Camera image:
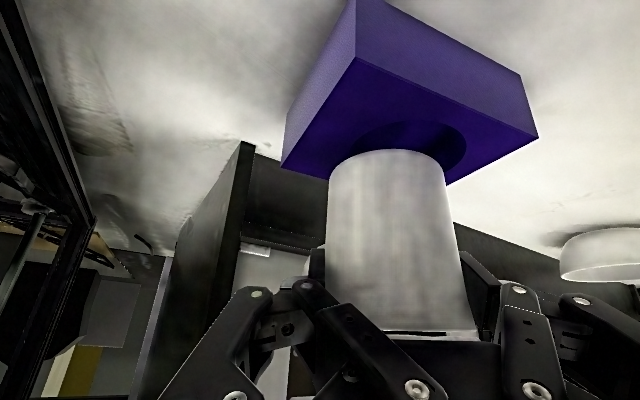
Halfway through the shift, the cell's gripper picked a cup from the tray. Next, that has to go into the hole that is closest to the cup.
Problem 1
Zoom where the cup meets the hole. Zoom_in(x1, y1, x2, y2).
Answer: zoom_in(220, 70, 550, 400)
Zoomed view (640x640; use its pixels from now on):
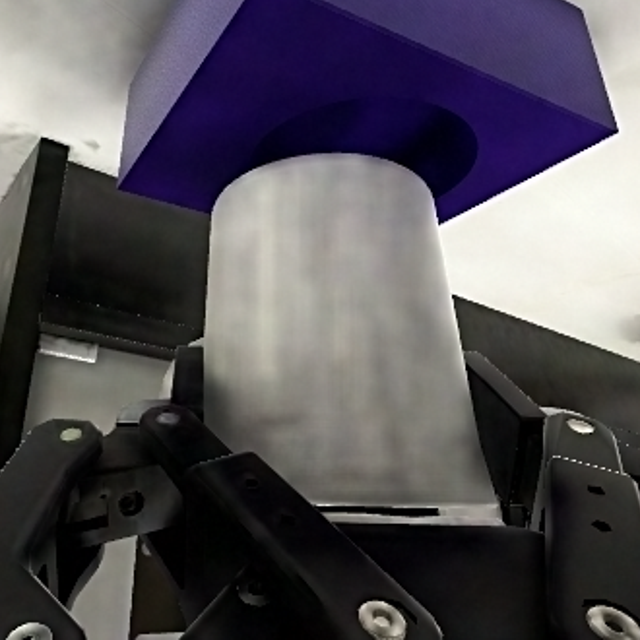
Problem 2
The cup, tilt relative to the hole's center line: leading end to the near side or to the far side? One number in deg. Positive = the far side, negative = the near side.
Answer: -2
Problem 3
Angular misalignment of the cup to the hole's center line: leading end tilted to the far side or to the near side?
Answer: Near side
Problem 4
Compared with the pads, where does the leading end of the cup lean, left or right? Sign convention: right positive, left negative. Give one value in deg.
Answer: 0
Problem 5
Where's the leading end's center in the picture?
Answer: [317, 203]
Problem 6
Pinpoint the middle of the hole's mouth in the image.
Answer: [357, 169]
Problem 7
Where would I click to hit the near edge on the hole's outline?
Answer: [357, 98]
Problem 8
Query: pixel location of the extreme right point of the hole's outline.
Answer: [476, 158]
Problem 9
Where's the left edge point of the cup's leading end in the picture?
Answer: [219, 212]
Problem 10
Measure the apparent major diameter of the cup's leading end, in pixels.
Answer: 206
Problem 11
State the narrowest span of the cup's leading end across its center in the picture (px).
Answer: 93
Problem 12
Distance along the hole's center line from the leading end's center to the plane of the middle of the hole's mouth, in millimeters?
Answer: 10.8 mm
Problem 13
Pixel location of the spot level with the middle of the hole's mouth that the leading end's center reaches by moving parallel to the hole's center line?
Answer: [316, 172]
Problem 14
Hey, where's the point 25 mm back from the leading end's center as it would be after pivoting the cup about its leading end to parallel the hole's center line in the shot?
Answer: [320, 281]
